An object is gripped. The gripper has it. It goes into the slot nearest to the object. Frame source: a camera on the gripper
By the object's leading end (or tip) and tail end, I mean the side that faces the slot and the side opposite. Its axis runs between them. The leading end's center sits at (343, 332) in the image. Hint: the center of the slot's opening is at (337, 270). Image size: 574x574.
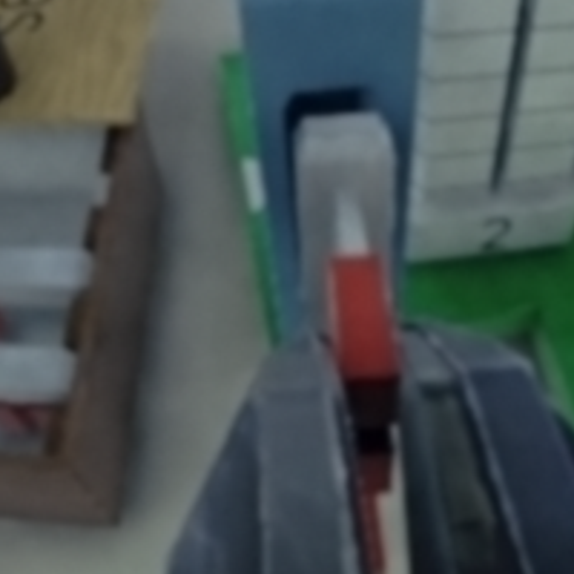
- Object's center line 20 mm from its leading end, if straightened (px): (358, 451)
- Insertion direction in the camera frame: [-0.09, -0.76, 0.65]
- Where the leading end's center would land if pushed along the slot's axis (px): (335, 276)
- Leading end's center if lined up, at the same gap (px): (345, 327)

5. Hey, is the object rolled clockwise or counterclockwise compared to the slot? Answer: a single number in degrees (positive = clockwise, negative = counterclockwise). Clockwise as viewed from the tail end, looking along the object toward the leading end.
1

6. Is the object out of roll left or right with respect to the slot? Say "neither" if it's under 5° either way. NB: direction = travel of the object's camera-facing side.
neither
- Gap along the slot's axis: 10.7 mm

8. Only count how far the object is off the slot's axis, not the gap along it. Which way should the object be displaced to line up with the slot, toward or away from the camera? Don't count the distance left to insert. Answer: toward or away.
toward

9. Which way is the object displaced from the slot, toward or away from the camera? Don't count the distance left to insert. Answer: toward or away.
away

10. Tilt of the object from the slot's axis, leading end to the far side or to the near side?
Far side
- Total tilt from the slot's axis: 14°
